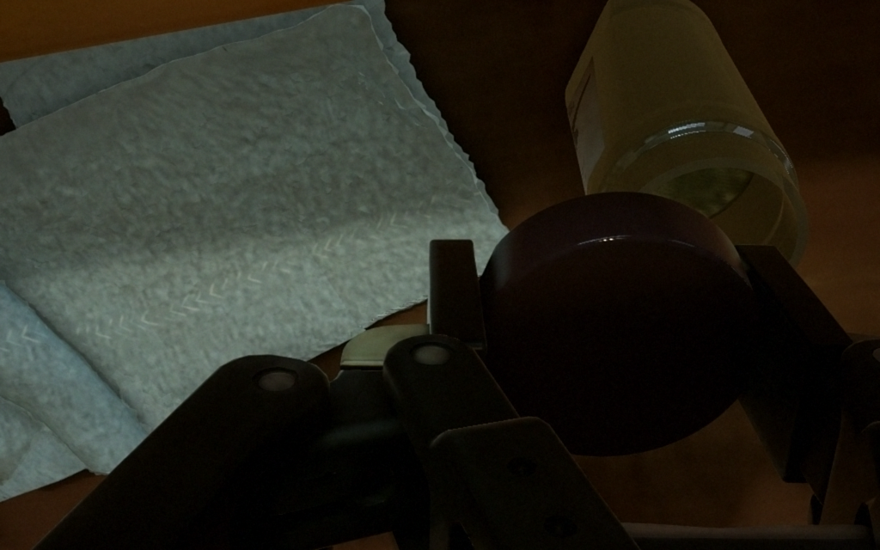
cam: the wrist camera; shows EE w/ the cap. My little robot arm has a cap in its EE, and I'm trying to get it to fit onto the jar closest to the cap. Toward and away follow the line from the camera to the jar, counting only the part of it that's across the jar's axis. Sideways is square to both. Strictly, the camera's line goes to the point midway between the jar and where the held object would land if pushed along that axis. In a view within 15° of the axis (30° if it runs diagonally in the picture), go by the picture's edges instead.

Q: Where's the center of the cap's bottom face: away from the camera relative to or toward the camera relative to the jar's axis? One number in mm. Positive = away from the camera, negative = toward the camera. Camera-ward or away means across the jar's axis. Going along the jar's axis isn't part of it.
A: -18.9
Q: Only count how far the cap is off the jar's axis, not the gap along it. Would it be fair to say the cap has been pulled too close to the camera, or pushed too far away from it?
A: pulled
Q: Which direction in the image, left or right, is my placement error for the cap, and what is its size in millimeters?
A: Left, 20.0 mm
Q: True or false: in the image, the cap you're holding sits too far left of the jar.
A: True
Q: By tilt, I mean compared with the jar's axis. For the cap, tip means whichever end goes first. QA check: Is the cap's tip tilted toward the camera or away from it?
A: The tip is tilted 2° toward the camera.
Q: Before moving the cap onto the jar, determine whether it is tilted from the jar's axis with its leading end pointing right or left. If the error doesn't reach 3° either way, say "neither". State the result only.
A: neither
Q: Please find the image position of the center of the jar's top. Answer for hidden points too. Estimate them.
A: [708, 244]
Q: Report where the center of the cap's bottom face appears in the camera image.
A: [605, 308]
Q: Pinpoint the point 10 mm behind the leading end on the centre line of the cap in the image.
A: [615, 348]
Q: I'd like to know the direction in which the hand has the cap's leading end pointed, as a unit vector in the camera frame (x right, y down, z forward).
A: [-0.01, -0.59, 0.81]
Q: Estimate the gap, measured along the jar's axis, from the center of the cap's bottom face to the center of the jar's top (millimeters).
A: 35.2 mm
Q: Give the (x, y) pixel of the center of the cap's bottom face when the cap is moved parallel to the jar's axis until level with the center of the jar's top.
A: [582, 196]
